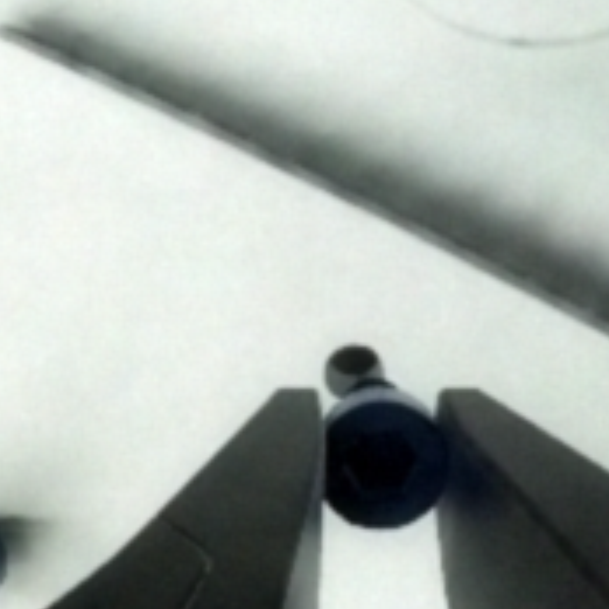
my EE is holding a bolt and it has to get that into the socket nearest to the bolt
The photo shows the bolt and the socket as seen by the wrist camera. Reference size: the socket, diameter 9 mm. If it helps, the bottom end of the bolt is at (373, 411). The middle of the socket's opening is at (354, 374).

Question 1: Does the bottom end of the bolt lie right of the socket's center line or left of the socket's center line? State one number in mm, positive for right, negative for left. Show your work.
Leading end at (373, 411), socket at (354, 374)
Gap along the axis ≈ 34.2 mm
Pushed straight in, it lands at (366, 337)
Its miss has a component of 14.3 px right
Scale that way ≈ 6.68 px/mm
Offset = 14.3 / 6.68 = 2.1 mm
Answer: 2.1
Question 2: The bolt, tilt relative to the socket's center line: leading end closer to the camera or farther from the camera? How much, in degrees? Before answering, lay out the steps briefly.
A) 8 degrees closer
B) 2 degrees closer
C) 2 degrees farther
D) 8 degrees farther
If it were straight, the bolt would be seen about 19° from end-on
It's seen about 11° from end-on
Its rear end leans 19 - 11 = 8° closer to the camera, so its leading end points farther from the camera
Answer: D
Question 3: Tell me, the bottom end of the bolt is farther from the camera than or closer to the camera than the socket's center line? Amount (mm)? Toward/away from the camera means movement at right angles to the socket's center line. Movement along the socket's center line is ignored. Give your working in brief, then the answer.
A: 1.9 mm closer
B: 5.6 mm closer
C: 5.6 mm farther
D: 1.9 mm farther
Leading end at (373, 411), socket at (354, 374)
Gap along the axis ≈ 34.2 mm
Pushed straight in, it lands at (366, 337)
Its miss has a component of 36.1 px closer to the camera
Scale that way ≈ 6.43 px/mm
Offset = 36.1 / 6.43 = 5.6 mm
Answer: B
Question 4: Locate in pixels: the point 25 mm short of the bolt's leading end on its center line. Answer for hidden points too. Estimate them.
(381, 459)
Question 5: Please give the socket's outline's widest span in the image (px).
60 px
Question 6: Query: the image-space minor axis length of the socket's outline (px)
57 px
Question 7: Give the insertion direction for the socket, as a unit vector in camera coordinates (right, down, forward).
[0.07, -0.27, 0.96]
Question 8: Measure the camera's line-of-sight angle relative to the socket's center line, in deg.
17 degrees
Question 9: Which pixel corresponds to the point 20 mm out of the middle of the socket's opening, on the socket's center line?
(356, 417)
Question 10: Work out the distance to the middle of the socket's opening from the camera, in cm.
16.6 cm
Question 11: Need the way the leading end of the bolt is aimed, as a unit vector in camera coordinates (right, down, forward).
[0.07, -0.13, 0.99]
